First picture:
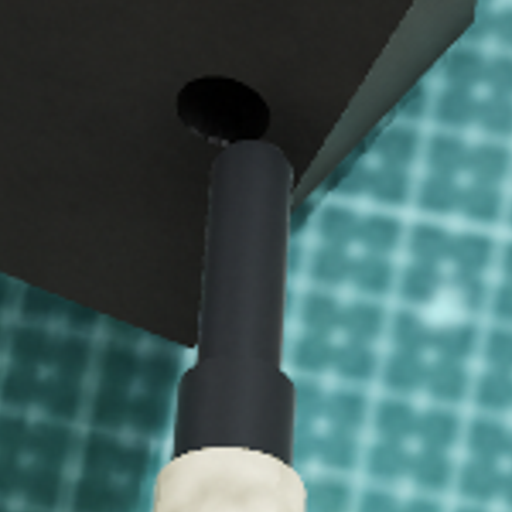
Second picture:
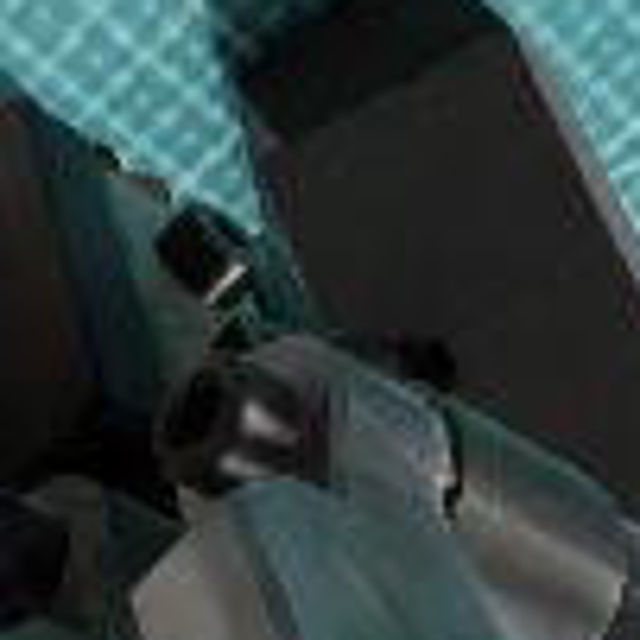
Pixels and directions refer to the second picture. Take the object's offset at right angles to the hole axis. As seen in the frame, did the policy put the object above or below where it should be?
Below
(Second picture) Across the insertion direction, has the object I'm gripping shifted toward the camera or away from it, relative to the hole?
It has shifted away from the camera.
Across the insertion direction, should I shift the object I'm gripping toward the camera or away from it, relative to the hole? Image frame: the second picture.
I should shift it toward the camera.
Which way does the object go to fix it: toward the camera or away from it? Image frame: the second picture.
Toward the camera, 3.6 mm.
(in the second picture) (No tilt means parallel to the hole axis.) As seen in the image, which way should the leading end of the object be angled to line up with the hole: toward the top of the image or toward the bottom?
bottom
